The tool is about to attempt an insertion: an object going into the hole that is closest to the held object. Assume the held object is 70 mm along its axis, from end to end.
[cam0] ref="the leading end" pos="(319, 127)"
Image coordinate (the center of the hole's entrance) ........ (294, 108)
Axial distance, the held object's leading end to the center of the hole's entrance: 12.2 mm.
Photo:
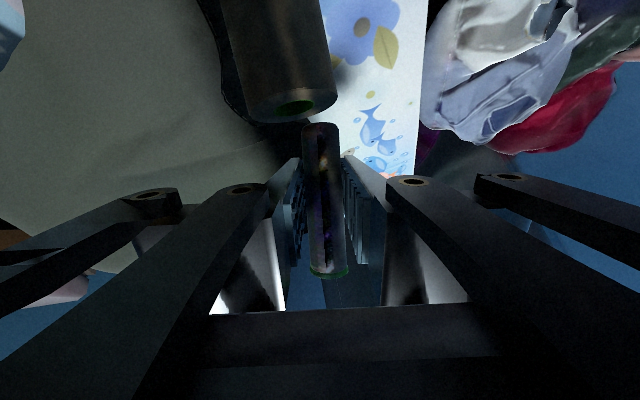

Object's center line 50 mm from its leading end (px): (325, 232)
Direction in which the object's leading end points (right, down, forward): [-0.05, -1.00, -0.07]
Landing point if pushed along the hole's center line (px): (313, 100)
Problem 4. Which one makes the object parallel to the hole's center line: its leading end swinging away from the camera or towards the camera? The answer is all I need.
Towards
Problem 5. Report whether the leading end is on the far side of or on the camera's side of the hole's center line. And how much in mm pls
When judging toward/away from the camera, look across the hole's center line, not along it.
Camera's side, 5 mm
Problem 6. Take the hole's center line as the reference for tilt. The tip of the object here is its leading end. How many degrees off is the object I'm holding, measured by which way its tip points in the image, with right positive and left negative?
9.6°
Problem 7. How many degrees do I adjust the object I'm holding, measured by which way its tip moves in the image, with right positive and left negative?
-9.6°
